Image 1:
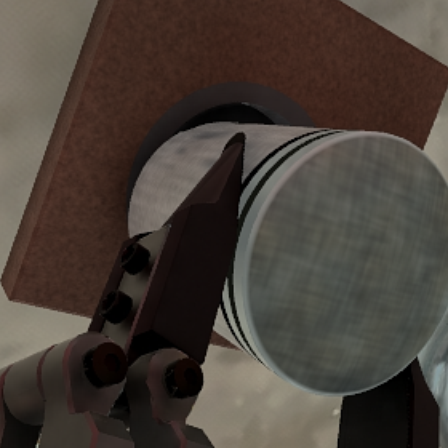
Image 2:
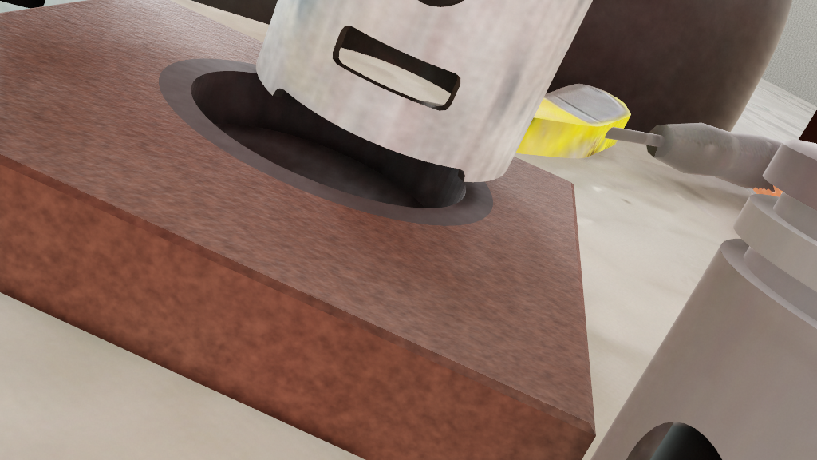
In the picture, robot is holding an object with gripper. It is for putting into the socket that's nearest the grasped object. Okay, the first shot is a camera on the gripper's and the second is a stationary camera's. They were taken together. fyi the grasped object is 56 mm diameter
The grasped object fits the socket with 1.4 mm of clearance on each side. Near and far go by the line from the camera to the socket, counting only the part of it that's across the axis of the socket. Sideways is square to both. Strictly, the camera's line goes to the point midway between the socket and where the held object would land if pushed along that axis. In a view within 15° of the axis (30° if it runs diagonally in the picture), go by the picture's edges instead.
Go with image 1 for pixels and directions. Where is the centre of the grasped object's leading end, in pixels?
(219, 217)
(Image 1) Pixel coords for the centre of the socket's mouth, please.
(237, 198)
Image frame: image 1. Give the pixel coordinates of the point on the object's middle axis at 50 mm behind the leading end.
(312, 250)
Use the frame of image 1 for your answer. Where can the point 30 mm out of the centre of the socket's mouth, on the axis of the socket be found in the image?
(285, 219)
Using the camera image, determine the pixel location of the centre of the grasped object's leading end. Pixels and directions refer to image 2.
(385, 110)
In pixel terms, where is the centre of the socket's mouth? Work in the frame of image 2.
(333, 134)
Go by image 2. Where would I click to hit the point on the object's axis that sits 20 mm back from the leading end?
(423, 21)
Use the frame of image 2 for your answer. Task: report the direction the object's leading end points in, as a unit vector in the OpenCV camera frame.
[-0.38, 0.82, 0.41]
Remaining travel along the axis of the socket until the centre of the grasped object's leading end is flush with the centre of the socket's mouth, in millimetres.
7 mm
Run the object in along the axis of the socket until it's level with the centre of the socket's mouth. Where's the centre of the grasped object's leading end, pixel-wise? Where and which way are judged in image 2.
(372, 141)
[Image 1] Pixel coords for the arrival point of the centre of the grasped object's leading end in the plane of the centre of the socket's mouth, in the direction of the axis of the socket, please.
(209, 212)
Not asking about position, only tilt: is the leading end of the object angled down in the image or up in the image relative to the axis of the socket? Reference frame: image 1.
Down
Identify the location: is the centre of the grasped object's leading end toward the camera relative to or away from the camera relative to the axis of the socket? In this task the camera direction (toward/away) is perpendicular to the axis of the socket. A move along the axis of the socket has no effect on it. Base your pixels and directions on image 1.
Toward
